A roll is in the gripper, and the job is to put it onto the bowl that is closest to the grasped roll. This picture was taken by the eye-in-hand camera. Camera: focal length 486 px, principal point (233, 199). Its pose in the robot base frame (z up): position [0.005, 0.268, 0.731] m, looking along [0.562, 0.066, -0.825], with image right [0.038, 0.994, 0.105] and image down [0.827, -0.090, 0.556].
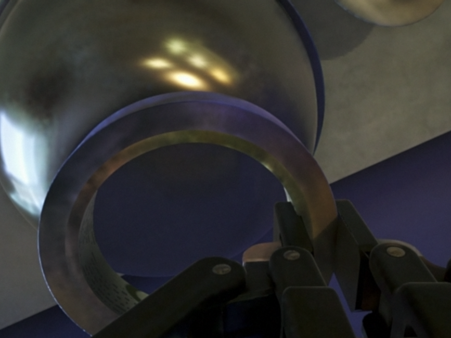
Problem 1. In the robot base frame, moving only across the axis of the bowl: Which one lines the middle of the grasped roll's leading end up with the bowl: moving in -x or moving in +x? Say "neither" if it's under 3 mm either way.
+x
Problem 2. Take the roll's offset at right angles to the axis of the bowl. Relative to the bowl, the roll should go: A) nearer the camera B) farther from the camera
B
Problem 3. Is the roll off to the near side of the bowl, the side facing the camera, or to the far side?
near
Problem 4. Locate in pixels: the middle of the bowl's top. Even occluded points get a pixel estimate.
(154, 192)
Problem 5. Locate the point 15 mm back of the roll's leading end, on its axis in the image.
(190, 240)
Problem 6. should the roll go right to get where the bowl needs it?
no
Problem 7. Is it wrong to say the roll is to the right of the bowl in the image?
No
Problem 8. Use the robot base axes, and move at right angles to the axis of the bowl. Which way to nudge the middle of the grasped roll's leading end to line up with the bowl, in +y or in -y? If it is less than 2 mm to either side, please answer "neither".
-y
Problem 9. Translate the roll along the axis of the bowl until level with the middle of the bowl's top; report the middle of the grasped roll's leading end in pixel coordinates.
(188, 162)
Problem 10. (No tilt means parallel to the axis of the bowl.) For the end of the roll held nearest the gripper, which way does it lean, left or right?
left
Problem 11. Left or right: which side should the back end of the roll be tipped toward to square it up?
Right
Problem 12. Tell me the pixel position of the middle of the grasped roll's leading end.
(191, 222)
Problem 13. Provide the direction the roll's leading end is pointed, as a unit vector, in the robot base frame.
[0.23, 0.06, -0.97]
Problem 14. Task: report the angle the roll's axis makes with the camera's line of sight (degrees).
24
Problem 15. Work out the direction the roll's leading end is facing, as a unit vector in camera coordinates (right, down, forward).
[-0.03, -0.36, 0.93]
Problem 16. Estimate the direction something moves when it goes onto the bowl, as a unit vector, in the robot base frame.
[0.00, 0.00, -1.00]
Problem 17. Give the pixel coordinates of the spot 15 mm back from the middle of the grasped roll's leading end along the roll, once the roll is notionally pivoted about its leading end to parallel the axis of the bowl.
(193, 248)
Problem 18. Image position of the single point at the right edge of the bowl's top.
(250, 193)
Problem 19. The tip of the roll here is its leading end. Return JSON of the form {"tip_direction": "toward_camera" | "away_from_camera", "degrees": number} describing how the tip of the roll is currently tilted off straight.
{"tip_direction": "away_from_camera", "degrees": 13}
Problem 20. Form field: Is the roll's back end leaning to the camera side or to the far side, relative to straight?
The back end leans 13° to the camera side.
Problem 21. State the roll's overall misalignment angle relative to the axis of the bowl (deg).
14
